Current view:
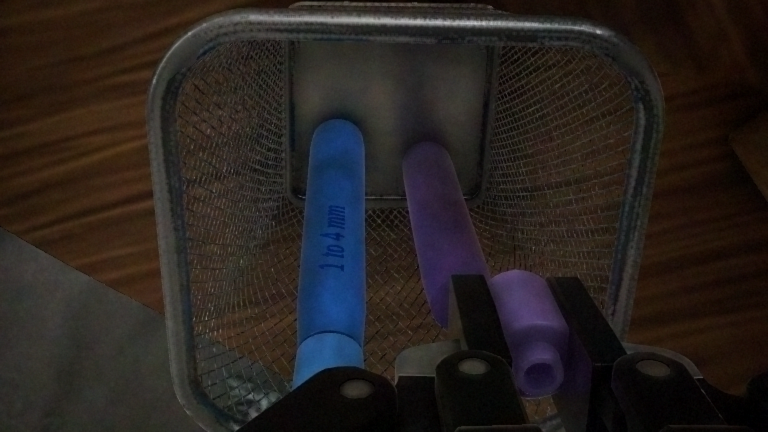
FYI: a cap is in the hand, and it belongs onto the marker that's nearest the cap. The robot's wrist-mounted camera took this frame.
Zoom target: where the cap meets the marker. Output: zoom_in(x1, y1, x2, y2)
zoom_in(360, 100, 680, 420)
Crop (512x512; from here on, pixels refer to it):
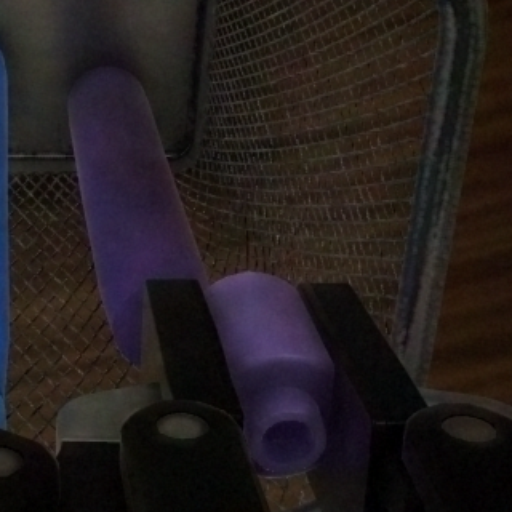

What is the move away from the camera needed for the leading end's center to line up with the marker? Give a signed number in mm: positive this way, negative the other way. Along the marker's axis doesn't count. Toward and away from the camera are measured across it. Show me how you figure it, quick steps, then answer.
Leading end at (247, 321), marker at (165, 327)
Gap along the axis ≈ 18.1 mm
Pushed straight on, it lands at (225, 255)
Its miss has a component of 54.1 px nearer to the camera
Scale that way ≈ 5.9 px/mm
Offset = 54.1 / 5.9 = 9.2 mm
Final answer: 9.2

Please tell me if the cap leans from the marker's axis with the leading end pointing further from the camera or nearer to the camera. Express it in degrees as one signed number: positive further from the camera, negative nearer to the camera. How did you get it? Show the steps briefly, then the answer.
If it were straight, the cap would be seen about 33° from end-on
It's seen about 34° from end-on
Its back end leans 34 - 33 = 1° further from the camera, so its leading end points nearer to the camera
Final answer: -1

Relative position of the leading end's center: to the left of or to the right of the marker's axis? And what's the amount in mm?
11.2 mm right
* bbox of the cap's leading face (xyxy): [186, 269, 307, 371]
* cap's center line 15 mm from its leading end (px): (268, 387)
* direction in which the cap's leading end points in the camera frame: [-0.02, -0.44, 0.90]
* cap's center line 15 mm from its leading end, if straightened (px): (268, 386)
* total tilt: 1°
